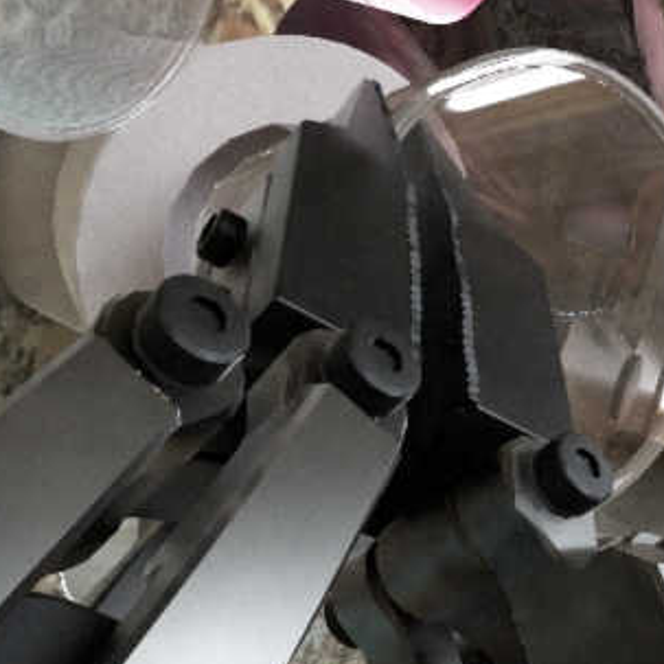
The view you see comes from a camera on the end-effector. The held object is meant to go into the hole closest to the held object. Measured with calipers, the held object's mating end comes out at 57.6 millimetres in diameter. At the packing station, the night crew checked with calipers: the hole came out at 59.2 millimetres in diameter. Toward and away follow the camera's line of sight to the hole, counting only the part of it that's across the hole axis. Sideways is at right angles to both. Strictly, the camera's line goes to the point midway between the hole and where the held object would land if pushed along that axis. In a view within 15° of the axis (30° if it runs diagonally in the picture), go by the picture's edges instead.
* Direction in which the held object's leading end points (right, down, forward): [-0.38, 0.00, 0.93]
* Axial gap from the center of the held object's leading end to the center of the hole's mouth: 4.4 mm
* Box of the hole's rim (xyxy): [161, 124, 405, 373]

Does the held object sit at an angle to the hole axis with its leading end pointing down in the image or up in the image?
Down

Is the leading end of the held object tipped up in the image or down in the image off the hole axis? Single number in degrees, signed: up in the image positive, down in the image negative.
-7
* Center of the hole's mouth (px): [289, 251]
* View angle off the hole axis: 22°
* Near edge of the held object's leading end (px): [199, 208]

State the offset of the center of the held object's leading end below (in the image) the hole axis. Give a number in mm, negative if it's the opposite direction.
+0.6
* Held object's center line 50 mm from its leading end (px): [403, 274]
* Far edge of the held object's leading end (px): [384, 303]
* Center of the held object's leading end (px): [296, 258]
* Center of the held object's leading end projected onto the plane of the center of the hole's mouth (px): [289, 254]
